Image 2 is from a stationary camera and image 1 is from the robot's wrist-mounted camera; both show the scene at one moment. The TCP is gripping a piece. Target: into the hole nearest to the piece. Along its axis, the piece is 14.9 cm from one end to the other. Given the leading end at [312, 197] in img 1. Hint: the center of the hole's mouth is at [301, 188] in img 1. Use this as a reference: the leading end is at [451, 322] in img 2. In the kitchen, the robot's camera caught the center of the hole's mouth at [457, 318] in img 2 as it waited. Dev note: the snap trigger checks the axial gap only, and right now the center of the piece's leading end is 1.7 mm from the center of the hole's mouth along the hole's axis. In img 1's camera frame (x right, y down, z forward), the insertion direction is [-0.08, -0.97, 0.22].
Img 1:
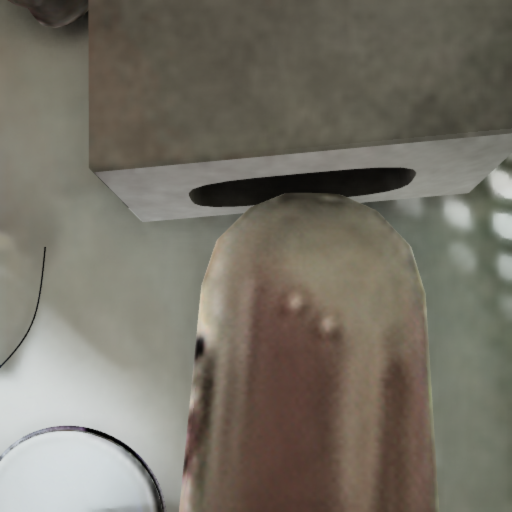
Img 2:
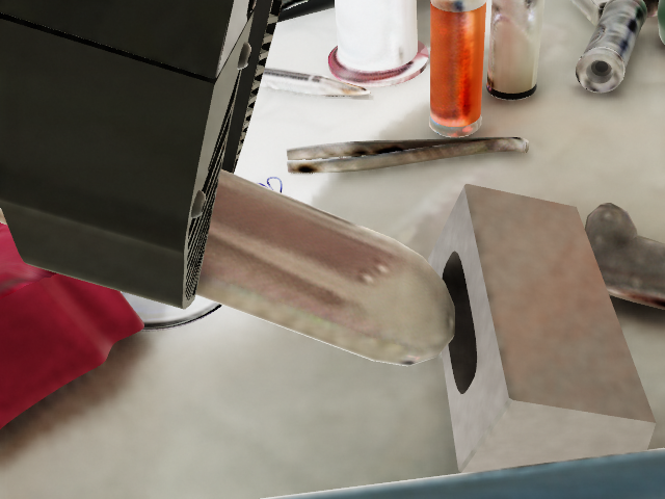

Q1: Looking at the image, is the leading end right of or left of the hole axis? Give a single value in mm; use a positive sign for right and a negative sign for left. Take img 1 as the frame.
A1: 1.8
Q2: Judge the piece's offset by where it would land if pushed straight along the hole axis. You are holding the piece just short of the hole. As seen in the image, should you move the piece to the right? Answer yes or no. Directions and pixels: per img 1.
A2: No
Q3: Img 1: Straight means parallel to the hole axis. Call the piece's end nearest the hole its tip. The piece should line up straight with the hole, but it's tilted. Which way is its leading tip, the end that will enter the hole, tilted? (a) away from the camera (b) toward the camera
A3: a
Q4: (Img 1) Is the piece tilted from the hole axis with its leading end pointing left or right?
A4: Right
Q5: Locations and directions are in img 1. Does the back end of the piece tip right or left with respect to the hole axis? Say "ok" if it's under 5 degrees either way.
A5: Left
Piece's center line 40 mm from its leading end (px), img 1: [307, 459]
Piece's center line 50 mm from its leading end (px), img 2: [237, 239]
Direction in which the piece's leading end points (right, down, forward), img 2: [0.91, 0.36, 0.18]
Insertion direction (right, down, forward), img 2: [0.97, 0.18, 0.18]
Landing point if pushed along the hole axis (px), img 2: [459, 323]
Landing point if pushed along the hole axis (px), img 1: [311, 187]
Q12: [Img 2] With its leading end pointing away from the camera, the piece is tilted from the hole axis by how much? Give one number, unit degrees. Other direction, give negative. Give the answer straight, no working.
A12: 1
